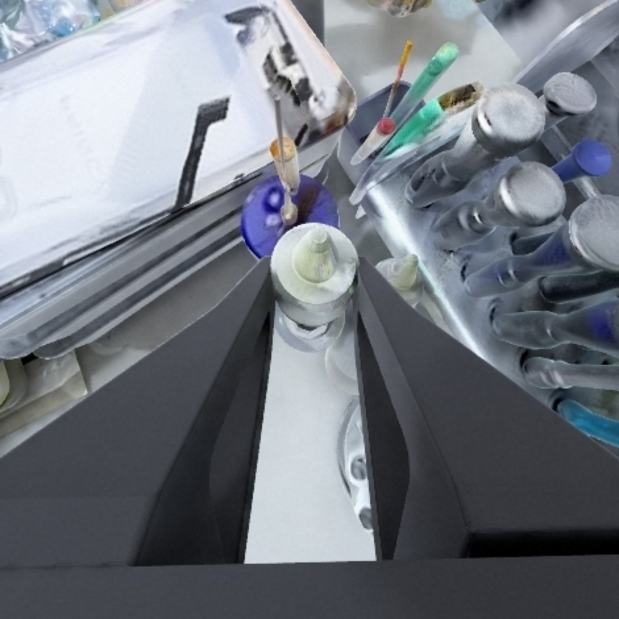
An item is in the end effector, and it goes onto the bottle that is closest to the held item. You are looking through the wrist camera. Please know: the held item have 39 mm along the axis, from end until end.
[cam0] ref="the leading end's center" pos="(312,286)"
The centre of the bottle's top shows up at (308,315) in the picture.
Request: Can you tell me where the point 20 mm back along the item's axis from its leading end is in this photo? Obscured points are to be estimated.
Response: (313,263)
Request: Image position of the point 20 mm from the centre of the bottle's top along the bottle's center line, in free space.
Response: (307,318)
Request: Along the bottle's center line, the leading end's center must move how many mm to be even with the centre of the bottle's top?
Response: Can't tell exactly when looking along the axis: roughly 48 to 67 mm. A look from the side would help.
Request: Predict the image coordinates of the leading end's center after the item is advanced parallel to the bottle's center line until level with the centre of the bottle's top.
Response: (314,289)
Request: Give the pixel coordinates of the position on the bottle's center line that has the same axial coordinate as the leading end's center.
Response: (304,324)
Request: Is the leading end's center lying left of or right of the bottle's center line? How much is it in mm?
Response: 2 mm right
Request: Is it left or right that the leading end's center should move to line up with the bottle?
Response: Left
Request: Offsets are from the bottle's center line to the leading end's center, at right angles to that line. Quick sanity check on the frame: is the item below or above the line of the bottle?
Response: Above
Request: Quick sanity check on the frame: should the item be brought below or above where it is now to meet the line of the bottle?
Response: Below
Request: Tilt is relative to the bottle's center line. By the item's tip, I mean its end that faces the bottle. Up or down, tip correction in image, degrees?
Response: Up 15°
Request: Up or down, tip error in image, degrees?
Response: Down 15°
